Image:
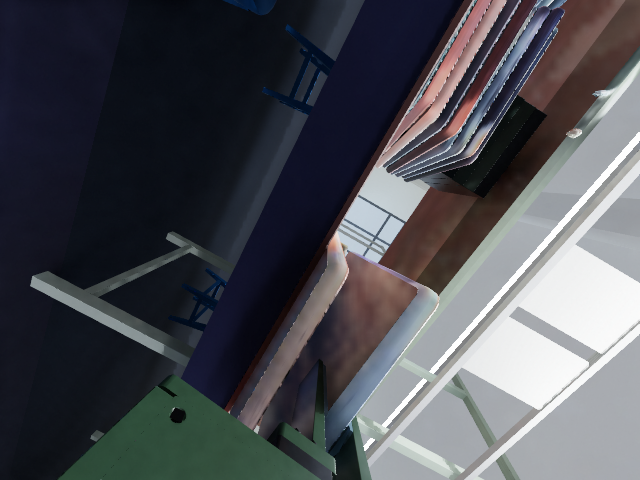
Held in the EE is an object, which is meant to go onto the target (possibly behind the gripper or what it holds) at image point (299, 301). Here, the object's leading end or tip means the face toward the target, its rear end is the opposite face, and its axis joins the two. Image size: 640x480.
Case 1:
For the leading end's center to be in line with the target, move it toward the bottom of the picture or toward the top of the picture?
Up
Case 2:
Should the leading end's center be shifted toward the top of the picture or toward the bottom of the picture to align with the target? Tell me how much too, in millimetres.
9.5 mm up
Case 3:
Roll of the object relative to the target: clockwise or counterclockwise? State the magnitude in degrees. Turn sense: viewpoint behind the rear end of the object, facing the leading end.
8° clockwise
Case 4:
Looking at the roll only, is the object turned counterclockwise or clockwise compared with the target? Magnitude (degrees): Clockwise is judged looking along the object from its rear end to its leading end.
8° clockwise
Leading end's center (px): x=319, y=322
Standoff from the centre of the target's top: 29.8 mm
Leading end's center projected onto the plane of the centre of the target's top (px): x=296, y=309
